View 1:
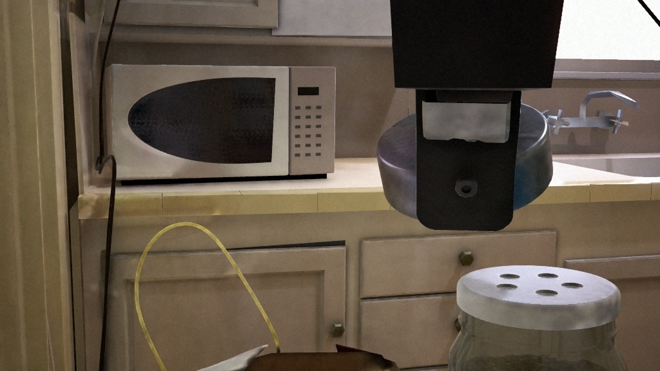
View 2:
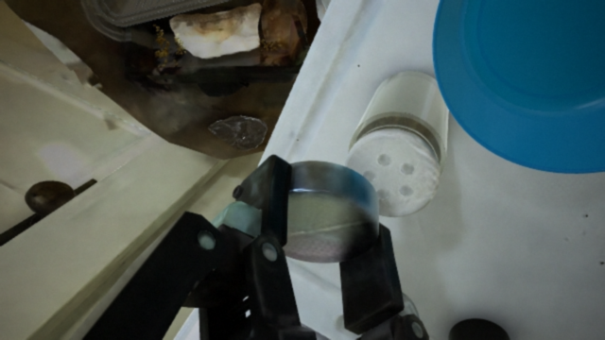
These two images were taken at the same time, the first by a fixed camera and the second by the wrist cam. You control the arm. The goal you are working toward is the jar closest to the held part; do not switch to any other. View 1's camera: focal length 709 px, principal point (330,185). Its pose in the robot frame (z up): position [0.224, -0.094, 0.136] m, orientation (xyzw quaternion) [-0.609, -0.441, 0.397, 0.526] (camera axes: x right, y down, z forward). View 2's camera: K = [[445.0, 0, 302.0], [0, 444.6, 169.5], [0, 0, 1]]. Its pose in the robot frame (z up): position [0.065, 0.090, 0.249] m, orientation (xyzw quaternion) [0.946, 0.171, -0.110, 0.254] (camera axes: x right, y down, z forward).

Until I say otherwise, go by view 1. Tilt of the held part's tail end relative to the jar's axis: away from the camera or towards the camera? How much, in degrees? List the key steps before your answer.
If it were straight, the held part would be seen about 83° from end-on
It's seen about 62° from end-on
Its tail end leans 83 - 62 = 21° towards the camera, so its leading end points away from the camera
Final answer: towards, 21°
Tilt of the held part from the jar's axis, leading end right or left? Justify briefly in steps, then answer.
Leading end at (466,179)
10 mm back along its center line: (461,146)
If it were straight, that would be at (466,142)
The difference has a component of 4.4 px left
At about 3.85 px/mm, that's 4.4 / 3.85 = 1.1 mm
Its tail end leans asin(1.1 / 10) = 6° that way, so its leading end points right
Final answer: right
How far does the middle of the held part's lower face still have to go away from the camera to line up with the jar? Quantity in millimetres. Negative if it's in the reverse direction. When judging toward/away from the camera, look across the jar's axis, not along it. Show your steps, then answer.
View 1: leading end at (466,179), jar at (536,283)
View 2: leading end at (318,200), jar at (389,178)
Let g be the gap along the axis, d the offset away from view 1's camera, and s the offset to the right in view 1
s ≈ -17.8 mm
In view 1 it looks 26.4 mm out along the axis: 0.97 g + 0.26 d + 0.01 s = 26.4
In view 2 it looks -22.9 mm across the axis (right is positive): -0.78 d + 0.62 s = -22.9
Solving: g = 23.3 mm, d = 15.2 mm
Final answer: -15.2
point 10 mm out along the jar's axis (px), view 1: (537,243)
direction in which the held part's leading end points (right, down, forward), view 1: [0.21, 0.87, 0.45]
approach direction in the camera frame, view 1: [0.02, 0.99, 0.13]
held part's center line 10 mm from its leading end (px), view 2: (316,222)
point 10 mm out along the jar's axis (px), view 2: (386,189)
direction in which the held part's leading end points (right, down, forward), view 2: [0.11, -0.74, 0.66]
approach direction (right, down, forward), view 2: [0.30, -0.44, 0.85]
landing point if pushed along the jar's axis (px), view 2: (333,172)
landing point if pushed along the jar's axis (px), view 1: (466,265)
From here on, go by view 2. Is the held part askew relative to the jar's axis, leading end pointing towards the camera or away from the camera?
towards
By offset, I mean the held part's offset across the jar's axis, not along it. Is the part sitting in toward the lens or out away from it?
out
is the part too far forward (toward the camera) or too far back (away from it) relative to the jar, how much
too far back, 7.4 mm
